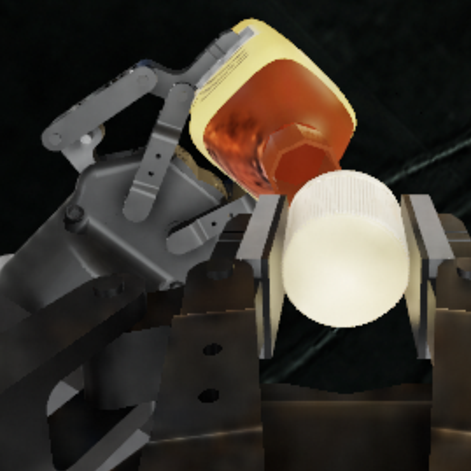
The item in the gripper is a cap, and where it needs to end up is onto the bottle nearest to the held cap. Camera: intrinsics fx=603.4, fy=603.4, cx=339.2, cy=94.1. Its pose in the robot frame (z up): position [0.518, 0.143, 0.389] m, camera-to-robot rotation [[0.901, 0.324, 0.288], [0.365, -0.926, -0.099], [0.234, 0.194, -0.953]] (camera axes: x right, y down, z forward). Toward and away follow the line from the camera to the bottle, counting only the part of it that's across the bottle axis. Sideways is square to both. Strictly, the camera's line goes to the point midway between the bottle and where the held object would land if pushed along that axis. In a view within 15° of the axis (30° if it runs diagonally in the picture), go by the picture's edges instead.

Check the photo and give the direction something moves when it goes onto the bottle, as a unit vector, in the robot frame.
[0.00, 0.00, -1.00]
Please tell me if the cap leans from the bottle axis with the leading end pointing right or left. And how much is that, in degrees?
Right, 14°
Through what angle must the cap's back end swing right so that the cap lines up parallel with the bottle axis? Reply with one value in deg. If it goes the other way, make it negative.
+14
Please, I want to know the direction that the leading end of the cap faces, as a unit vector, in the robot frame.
[0.21, 0.14, -0.97]
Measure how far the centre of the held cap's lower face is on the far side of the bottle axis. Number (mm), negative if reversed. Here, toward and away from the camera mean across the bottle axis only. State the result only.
+2.7
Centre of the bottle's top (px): (306, 175)
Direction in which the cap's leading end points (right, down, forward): [0.01, -0.25, 0.97]
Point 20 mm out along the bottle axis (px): (318, 197)
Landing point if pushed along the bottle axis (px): (318, 177)
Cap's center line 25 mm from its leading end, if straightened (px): (372, 266)
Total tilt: 14°
